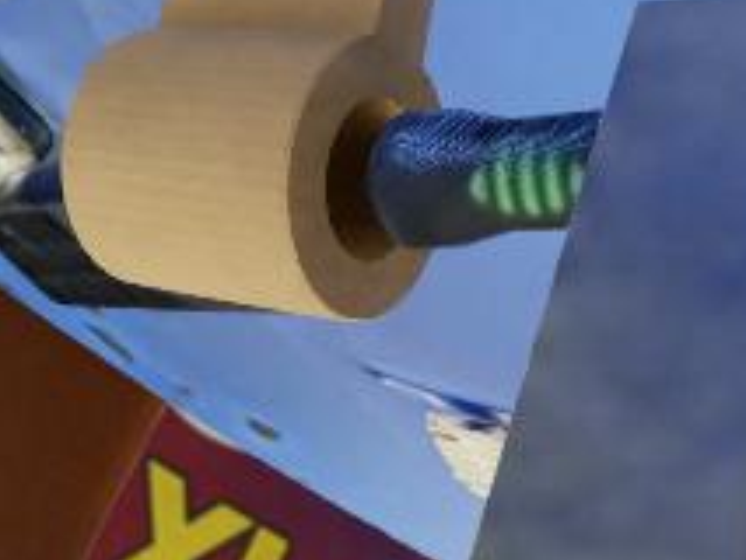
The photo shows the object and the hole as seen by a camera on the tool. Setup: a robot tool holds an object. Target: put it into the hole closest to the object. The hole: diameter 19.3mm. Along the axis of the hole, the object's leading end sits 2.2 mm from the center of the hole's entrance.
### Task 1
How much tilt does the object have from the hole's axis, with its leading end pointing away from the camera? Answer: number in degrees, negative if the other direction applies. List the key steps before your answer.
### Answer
Leading end at [392, 182]
20 mm back along its center line: [545, 172]
If it were straight, that would be at [545, 196]
The difference has a component of 0.0 px toward the camera
At about 4.15 px/mm, that's 0.0 / 4.15 = 0.0 mm
Its back end leans asin(0.0 / 20) = 0° that way
Answer: 0

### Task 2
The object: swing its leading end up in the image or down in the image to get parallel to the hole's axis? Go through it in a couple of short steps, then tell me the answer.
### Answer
Leading end at [392, 182]
20 mm back along its center line: [545, 172]
If it were straight, that would be at [545, 196]
The difference has a component of 23.9 px up in the image
At about 9.14 px/mm, that's 23.9 / 9.14 = 2.6 mm
Its back end leans asin(2.6 / 20) = 7° that way, so its leading end points down in the image
Answer: Up
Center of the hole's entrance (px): [374, 179]
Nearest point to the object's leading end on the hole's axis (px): [390, 180]
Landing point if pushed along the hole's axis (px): [377, 180]
